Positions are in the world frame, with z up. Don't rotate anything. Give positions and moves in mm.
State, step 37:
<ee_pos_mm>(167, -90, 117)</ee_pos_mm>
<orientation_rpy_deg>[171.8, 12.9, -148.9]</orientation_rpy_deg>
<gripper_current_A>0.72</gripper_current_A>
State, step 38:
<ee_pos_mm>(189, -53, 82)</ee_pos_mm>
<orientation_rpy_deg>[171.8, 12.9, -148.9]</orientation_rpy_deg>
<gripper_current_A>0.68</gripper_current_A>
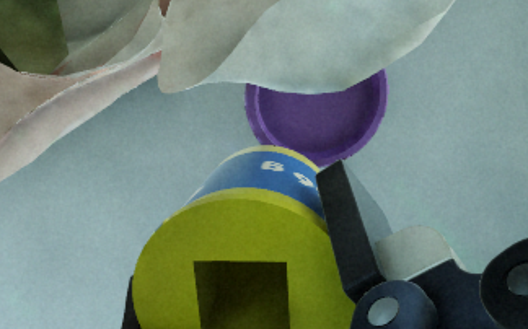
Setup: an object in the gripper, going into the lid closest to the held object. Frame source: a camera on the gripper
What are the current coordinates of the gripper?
(189, -53, 82)
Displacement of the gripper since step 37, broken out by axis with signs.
(22, 37, -35)
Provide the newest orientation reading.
[171.8, 12.9, -148.9]
